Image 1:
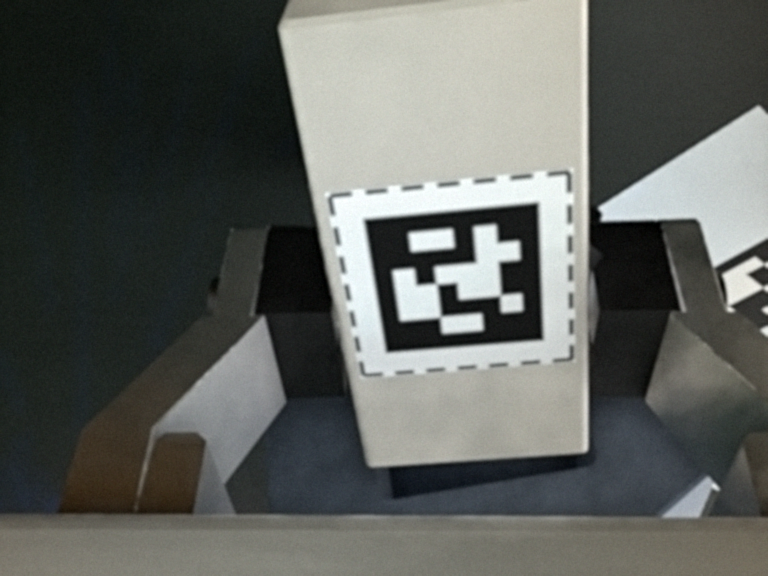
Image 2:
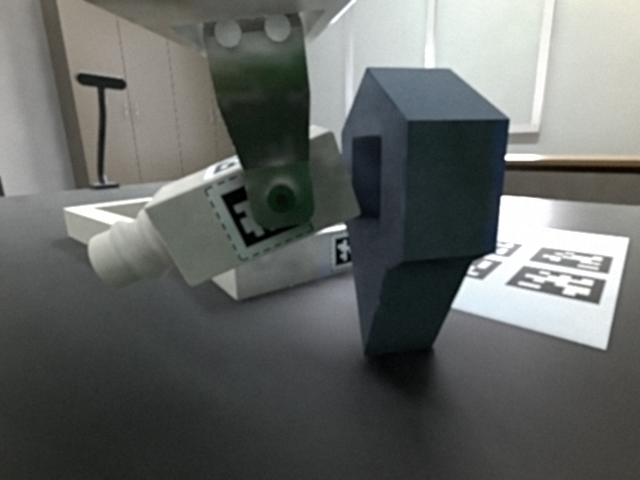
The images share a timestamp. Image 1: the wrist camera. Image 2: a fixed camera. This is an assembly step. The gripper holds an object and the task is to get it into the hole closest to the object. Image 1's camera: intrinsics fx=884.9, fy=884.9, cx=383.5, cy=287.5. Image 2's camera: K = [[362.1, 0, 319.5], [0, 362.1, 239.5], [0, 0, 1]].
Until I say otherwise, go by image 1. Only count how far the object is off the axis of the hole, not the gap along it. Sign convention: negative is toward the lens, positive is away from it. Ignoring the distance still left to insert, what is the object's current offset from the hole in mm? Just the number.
-6
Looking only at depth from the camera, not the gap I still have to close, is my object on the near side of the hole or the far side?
It's on the near side.
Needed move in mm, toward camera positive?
-6 mm
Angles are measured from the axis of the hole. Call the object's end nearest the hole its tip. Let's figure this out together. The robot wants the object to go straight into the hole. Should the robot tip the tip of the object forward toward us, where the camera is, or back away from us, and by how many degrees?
Back away from us, 20.3 degrees.
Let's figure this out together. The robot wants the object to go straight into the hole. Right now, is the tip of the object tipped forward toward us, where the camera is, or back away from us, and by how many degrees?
Forward toward us, 20.3 degrees.
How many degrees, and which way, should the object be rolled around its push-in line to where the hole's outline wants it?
6.2° counterclockwise.
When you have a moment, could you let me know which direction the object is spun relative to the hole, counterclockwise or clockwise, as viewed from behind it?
Clockwise
